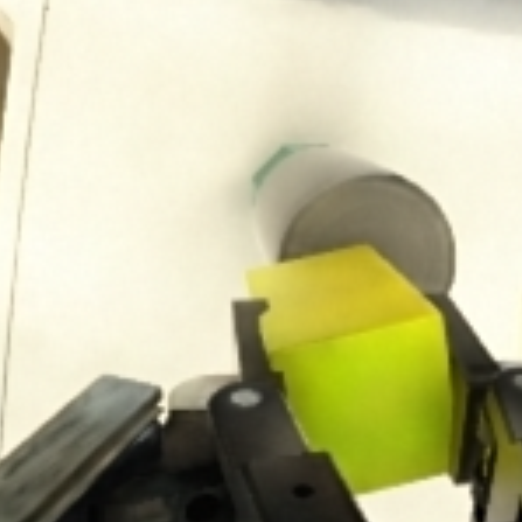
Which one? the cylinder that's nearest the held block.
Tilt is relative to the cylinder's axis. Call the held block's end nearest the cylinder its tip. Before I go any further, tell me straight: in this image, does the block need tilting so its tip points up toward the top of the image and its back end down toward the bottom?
Yes
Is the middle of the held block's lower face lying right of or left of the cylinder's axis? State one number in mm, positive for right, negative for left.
-12.8
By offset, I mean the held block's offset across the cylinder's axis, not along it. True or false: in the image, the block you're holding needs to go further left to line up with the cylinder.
False
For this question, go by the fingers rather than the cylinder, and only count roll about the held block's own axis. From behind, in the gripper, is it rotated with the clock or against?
against
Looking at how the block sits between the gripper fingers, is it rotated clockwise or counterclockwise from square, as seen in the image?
Counterclockwise
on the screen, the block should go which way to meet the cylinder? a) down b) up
b
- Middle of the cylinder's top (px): (370, 267)
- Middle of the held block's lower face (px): (317, 317)
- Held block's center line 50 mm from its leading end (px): (358, 393)
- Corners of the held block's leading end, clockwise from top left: (242, 270), (368, 242), (388, 362), (267, 390)
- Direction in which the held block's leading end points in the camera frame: [0.00, -0.16, 0.99]
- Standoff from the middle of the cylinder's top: 3.5 mm
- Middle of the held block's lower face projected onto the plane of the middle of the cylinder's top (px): (315, 313)
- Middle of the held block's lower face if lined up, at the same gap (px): (373, 271)
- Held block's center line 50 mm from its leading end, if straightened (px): (364, 402)
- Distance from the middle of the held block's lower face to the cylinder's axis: 16.8 mm
